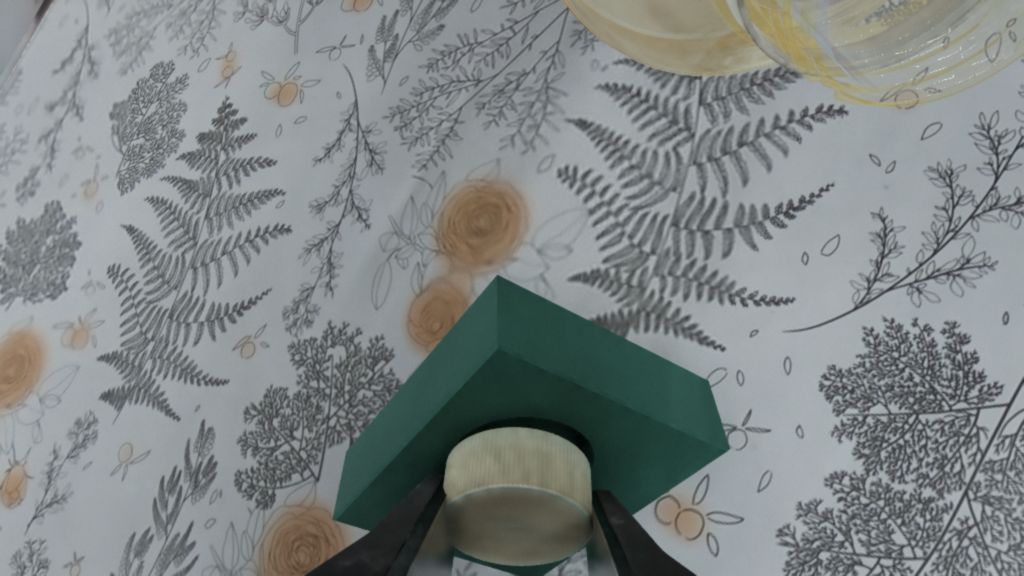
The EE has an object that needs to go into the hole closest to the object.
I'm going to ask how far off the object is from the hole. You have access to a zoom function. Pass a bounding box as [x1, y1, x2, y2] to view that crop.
[340, 296, 620, 576]
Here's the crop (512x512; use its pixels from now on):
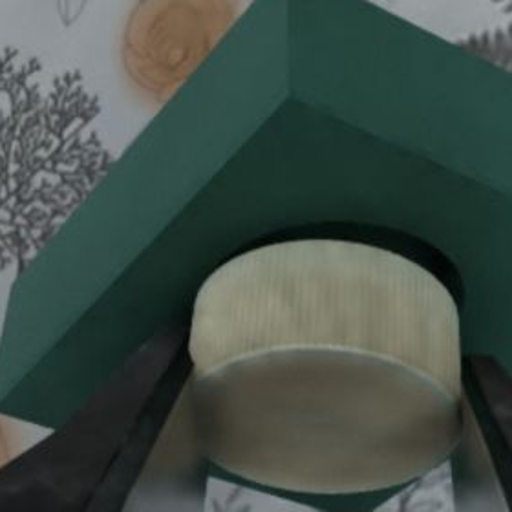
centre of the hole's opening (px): (334, 303)
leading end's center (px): (325, 320)
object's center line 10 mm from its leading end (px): (322, 399)
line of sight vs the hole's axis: 56°
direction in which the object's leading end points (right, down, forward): [0.05, -0.65, 0.76]
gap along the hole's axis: 0.004 m
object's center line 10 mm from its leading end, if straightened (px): (327, 400)
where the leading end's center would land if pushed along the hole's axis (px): (325, 293)

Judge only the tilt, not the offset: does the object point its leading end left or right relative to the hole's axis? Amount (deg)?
right, 4°

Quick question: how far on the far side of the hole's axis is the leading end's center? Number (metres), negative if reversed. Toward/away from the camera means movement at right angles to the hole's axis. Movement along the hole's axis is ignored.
-0.002

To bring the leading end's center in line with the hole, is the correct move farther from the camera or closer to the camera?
farther
